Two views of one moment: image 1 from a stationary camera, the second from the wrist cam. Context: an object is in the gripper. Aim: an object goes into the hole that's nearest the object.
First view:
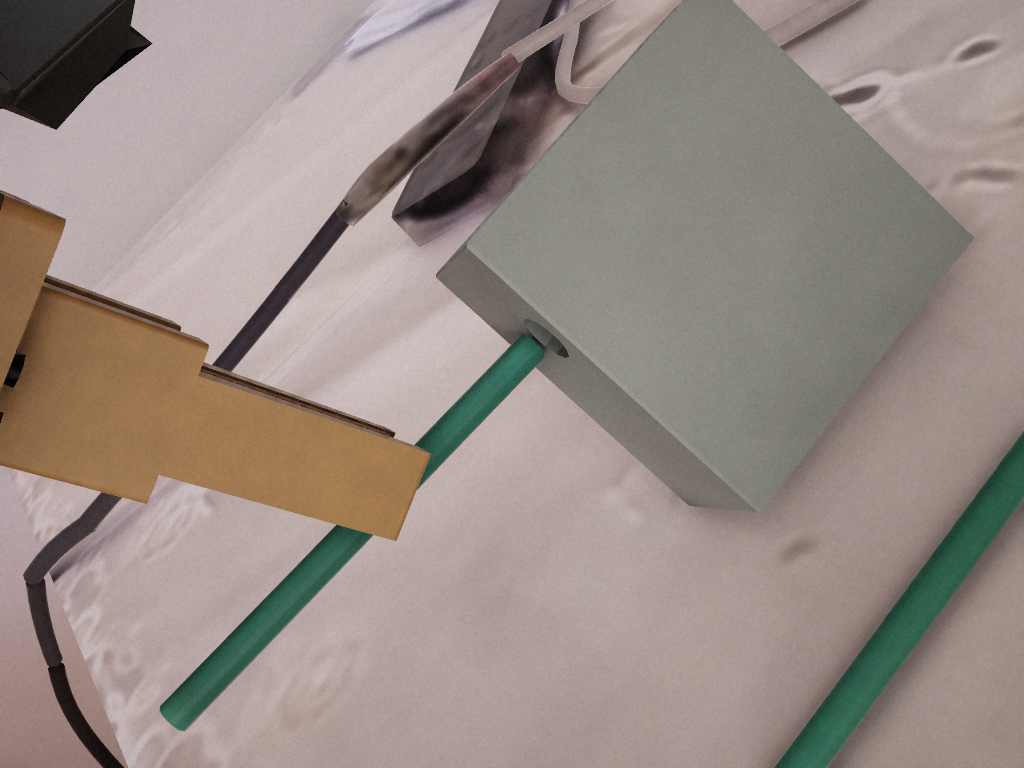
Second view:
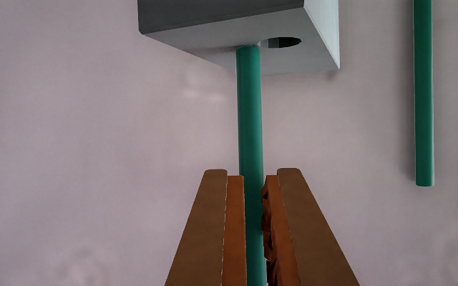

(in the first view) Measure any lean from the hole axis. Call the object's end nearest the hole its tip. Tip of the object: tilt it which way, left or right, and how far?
3° to the left
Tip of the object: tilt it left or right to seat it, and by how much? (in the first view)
Left by 3°
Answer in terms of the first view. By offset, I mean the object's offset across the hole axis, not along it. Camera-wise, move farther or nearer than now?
Nearer
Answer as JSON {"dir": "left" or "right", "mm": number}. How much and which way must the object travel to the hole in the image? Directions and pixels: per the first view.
{"dir": "right", "mm": 0.8}
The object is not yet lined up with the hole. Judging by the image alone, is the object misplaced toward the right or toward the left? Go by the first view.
Toward the left
